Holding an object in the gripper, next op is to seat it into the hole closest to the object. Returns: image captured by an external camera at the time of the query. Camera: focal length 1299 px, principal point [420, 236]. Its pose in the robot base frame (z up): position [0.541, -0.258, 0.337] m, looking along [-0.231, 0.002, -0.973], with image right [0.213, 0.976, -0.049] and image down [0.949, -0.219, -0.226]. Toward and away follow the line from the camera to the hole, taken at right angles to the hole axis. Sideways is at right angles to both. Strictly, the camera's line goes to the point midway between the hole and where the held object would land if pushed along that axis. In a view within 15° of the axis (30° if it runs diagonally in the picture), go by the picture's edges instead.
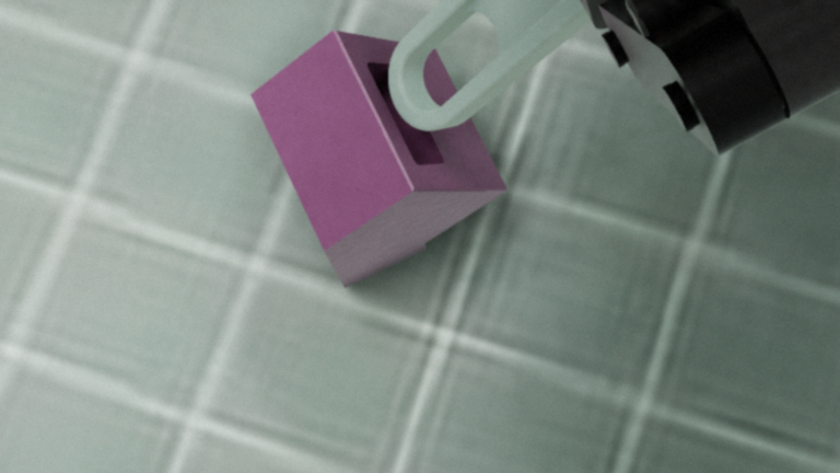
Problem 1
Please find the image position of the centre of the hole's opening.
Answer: [405, 113]
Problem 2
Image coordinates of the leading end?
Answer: [404, 105]
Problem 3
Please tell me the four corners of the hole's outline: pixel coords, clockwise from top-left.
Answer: [364, 60], [396, 65], [446, 165], [416, 164]
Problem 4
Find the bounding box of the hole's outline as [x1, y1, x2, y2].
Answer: [364, 60, 446, 165]
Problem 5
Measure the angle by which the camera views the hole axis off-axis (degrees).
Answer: 65
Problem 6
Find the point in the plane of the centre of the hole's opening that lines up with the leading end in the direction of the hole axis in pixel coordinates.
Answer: [395, 111]
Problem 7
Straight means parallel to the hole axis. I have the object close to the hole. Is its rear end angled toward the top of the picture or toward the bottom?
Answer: Top
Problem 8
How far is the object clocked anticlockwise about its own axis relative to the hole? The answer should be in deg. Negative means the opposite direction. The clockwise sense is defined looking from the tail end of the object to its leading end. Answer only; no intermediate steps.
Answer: -1
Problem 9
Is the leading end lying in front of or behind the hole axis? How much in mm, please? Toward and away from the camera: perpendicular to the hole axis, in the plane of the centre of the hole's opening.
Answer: 3 mm in front
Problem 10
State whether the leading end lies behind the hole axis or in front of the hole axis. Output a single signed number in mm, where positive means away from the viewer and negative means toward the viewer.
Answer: -3
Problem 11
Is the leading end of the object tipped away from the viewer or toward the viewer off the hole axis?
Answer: away
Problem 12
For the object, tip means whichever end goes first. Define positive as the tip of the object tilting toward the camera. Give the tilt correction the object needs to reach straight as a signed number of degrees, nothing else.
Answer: 11
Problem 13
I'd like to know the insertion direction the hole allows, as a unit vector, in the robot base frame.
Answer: [0.19, -0.83, -0.52]
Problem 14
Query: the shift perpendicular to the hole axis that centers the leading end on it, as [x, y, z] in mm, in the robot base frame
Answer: [-0.2, 2.0, -3.2]
